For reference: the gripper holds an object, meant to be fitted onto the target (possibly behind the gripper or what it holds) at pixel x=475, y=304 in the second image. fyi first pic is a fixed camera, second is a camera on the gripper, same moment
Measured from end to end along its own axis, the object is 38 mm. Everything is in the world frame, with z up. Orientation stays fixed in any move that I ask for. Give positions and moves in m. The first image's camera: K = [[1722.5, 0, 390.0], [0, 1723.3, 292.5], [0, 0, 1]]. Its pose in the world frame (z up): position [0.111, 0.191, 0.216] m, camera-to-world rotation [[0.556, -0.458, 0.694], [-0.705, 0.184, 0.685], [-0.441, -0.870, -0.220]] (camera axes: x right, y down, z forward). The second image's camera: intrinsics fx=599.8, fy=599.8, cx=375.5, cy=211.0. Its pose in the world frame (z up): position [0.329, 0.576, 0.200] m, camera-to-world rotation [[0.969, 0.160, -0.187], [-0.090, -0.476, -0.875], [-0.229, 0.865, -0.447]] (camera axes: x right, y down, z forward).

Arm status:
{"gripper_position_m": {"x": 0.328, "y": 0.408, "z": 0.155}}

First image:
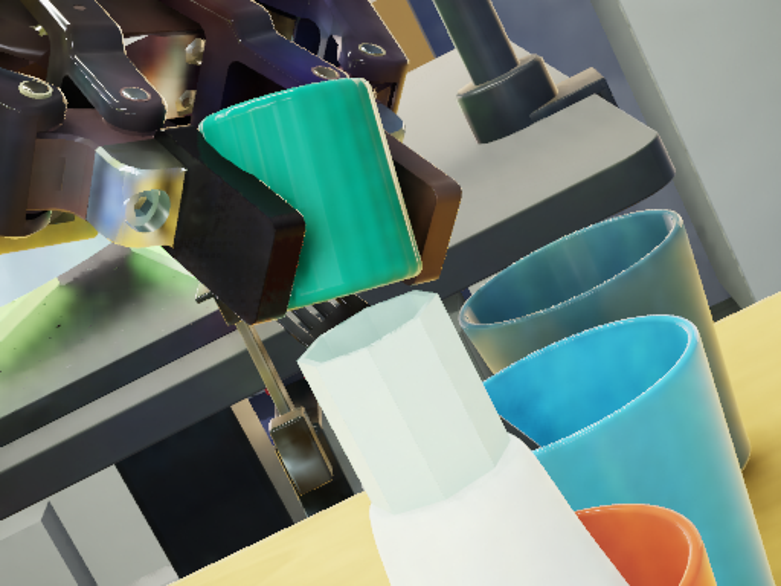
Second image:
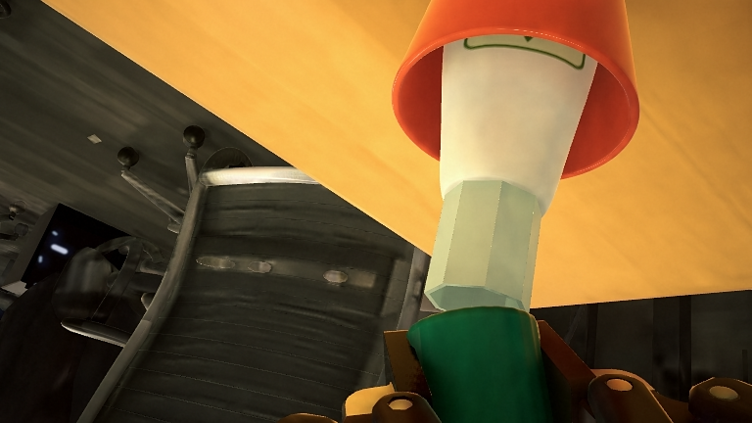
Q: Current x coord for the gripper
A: 0.328
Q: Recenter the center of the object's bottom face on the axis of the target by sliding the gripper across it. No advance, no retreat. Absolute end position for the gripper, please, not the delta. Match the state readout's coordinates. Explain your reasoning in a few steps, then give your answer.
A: Now at {"x": 0.328, "y": 0.408, "z": 0.155}
Move by {"x": 0.000, "y": -0.003, "z": 0.000}
x: 0.328 + 0.000 = 0.328
y: 0.408 - 0.003 = 0.405
z: 0.155 + 0.000 = 0.155
So: {"x": 0.328, "y": 0.405, "z": 0.155}
